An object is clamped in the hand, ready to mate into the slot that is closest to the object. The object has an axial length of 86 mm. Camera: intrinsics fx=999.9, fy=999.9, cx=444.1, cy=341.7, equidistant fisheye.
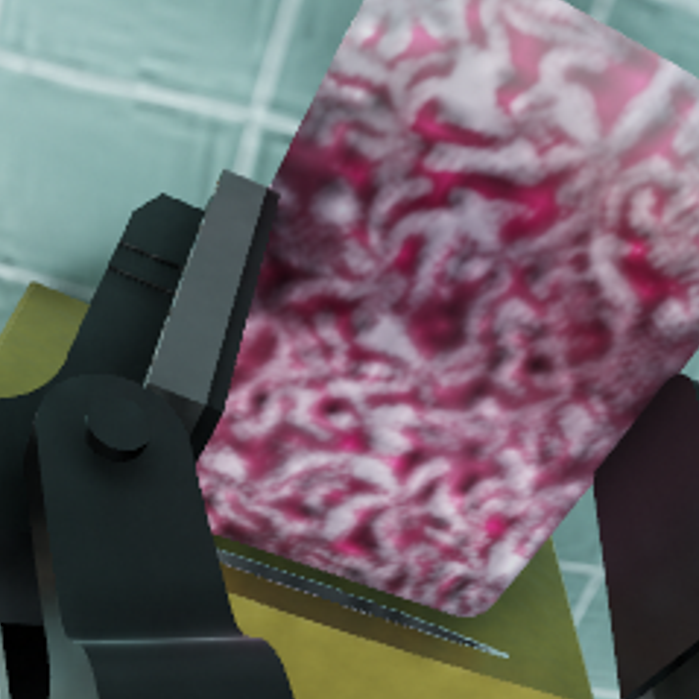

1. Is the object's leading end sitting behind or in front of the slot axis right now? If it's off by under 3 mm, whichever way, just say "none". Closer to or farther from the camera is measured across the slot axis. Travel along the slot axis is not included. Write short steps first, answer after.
Leading end at (308, 566), slot at (320, 590)
Gap along the axis ≈ 2.2 mm
Pushed straight in, it lands at (302, 576)
Its miss has a component of 1.8 px away from the viewer
Scale that way ≈ 4.26 px/mm
Offset = 1.8 / 4.26 = 0.4 mm
Answer: none

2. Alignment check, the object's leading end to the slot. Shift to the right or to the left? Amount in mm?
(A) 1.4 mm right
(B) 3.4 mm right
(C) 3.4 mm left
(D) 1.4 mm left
B

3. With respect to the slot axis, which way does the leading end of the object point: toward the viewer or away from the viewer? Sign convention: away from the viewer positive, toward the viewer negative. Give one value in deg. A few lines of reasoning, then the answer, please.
If it were straight, the object would be seen about 51° from end-on
It's seen about 47° from end-on
Its back end leans 51 - 47 = 4° toward the viewer, so its leading end points away from the viewer
Answer: 4

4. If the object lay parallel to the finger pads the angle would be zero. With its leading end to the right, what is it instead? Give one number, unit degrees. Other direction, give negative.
0

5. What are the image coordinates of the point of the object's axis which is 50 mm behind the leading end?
(476, 304)
